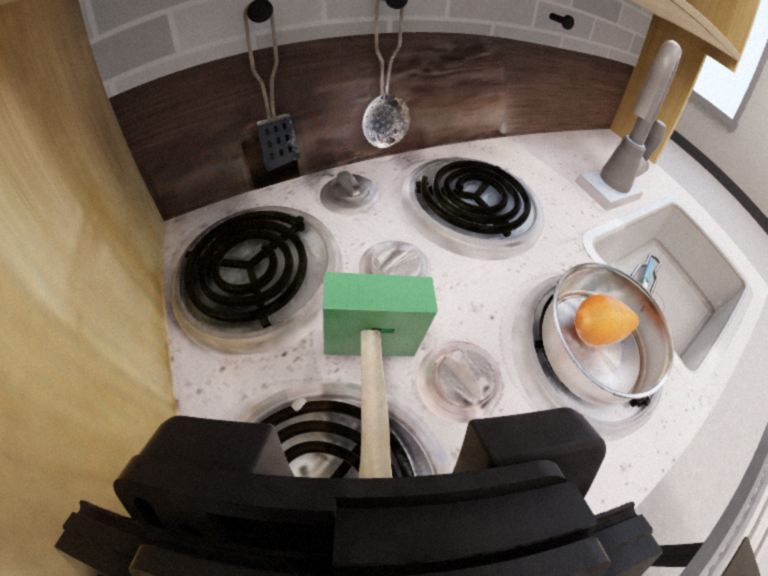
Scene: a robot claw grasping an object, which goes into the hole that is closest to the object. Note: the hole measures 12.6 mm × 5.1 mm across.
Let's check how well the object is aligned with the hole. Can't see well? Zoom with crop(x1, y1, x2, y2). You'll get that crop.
crop(330, 300, 430, 400)
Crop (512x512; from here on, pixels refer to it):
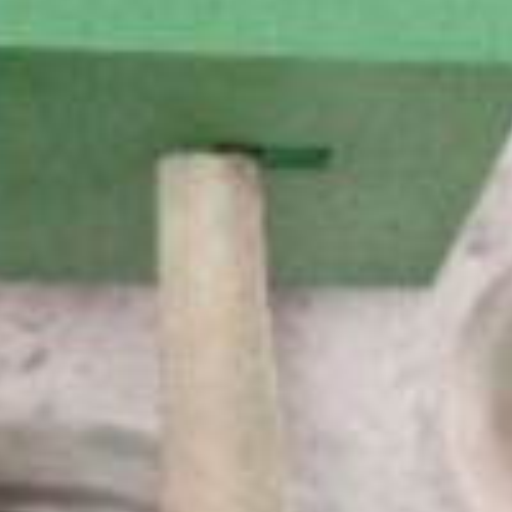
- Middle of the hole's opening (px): (270, 158)
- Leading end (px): (207, 161)
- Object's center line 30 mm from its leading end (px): (212, 430)
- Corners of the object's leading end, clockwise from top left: (156, 155), (255, 151), (256, 166), (159, 170)
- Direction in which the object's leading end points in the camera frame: [-0.04, -0.80, 0.60]
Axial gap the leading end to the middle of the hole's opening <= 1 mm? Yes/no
Yes
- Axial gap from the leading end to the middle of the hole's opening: 0.5 mm
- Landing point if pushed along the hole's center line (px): (206, 157)
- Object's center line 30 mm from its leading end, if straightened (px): (216, 431)
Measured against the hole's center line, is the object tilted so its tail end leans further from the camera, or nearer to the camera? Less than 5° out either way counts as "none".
none
